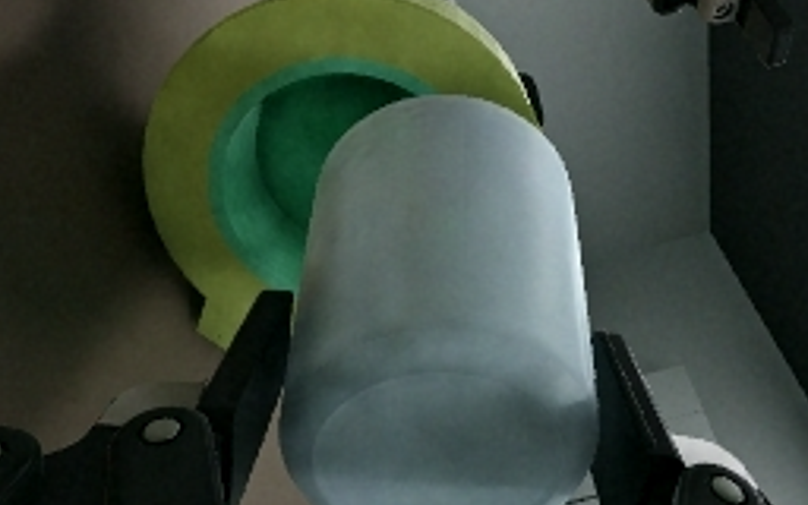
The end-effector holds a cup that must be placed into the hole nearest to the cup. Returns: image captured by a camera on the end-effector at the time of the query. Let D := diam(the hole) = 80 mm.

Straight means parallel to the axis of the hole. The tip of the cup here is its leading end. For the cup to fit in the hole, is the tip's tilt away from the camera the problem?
No
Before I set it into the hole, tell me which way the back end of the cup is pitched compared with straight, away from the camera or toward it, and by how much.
Away from the camera by 4.7°
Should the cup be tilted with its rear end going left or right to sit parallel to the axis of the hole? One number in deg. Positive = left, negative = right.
0.9
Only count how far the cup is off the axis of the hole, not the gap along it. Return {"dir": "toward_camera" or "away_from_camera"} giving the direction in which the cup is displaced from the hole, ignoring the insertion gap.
{"dir": "toward_camera"}
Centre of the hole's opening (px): [349, 196]
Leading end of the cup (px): [444, 214]
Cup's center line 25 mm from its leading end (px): [443, 264]
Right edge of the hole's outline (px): [471, 218]
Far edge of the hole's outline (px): [333, 299]
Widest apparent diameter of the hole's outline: 254 px
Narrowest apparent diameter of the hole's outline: 225 px
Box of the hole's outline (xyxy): [222, 73, 474, 300]
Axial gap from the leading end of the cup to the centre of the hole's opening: 15.0 mm
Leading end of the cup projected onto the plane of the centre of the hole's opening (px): [444, 192]
